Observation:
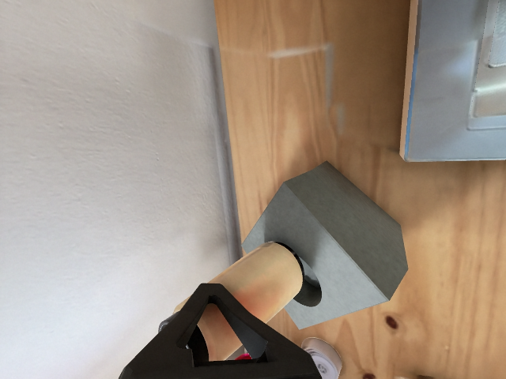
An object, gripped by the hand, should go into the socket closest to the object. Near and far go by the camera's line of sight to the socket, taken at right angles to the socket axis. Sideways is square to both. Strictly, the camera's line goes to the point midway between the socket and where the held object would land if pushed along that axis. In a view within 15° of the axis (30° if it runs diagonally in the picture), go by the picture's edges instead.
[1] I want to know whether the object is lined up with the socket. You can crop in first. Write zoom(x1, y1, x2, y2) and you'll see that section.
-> zoom(120, 119, 380, 379)
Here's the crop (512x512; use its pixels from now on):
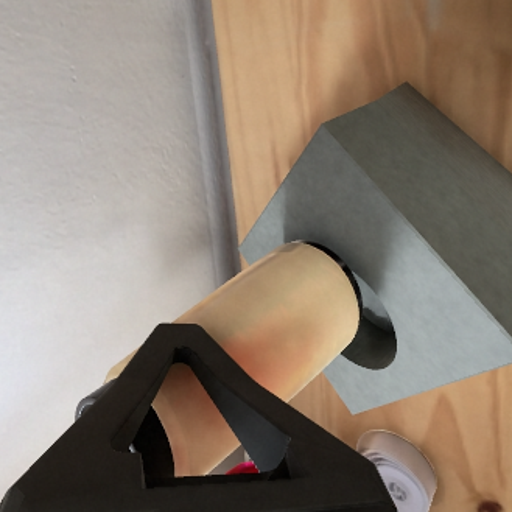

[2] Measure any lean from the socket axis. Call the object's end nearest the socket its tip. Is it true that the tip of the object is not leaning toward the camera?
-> Yes

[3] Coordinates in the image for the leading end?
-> [313, 291]

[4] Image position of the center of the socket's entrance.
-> [344, 314]

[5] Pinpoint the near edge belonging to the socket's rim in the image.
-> [374, 292]

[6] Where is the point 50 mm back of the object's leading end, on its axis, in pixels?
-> [248, 344]

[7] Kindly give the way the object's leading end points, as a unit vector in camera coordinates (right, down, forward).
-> [0.61, -0.14, 0.78]

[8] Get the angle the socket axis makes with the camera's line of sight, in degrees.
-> 55.6 degrees

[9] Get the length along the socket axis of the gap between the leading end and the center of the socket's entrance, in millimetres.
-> 9.2 mm

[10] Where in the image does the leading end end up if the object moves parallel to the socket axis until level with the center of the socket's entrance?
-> [325, 282]
